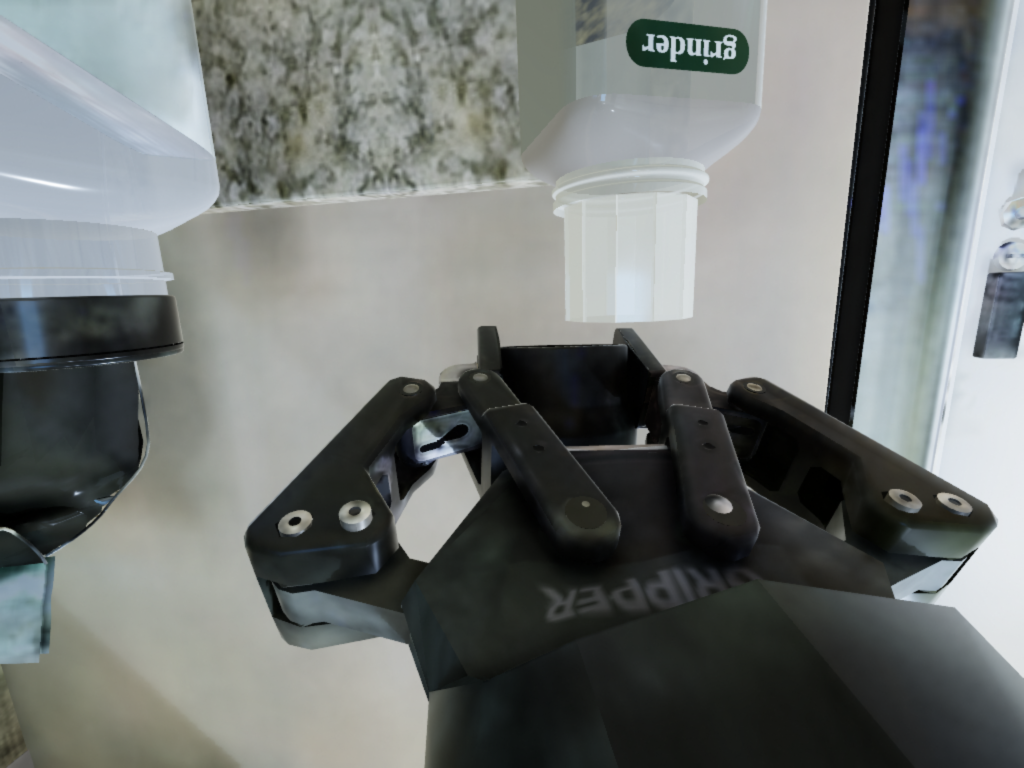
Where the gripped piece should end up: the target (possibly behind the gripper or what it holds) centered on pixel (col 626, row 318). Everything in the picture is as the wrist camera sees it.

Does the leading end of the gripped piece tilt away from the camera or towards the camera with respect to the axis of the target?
Away

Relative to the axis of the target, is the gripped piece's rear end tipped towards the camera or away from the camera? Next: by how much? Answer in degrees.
6 deg towards

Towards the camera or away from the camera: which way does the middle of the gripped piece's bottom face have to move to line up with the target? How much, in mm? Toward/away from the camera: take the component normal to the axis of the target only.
Can't tell exactly from this view: somewhere between 11.0 mm towards and 4.0 mm away. I'd look again from closer, or from another side.

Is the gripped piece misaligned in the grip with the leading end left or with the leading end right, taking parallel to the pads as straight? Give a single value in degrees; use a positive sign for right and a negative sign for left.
-1

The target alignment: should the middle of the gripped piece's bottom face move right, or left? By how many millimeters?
22.8 mm right

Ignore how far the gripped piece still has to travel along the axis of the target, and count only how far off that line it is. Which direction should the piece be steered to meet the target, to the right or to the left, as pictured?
It should be steered to the right.

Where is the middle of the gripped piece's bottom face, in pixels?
(558, 345)

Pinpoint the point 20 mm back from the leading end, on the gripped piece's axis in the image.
(559, 401)

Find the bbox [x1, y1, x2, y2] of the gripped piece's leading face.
[492, 343, 627, 347]

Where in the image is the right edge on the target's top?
(691, 316)

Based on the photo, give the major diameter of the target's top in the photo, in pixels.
126

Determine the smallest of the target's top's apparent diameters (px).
8

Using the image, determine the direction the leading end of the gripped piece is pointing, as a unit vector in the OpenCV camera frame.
[-0.03, -0.99, -0.10]

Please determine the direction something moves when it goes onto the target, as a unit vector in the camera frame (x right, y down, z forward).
[-0.03, -0.98, -0.20]

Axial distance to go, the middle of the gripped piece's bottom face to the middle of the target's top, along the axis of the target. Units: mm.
9.1 mm

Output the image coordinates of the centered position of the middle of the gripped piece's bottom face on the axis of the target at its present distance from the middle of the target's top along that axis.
(625, 345)

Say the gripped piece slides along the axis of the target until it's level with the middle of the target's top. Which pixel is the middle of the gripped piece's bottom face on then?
(558, 319)

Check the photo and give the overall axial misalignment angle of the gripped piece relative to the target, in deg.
6
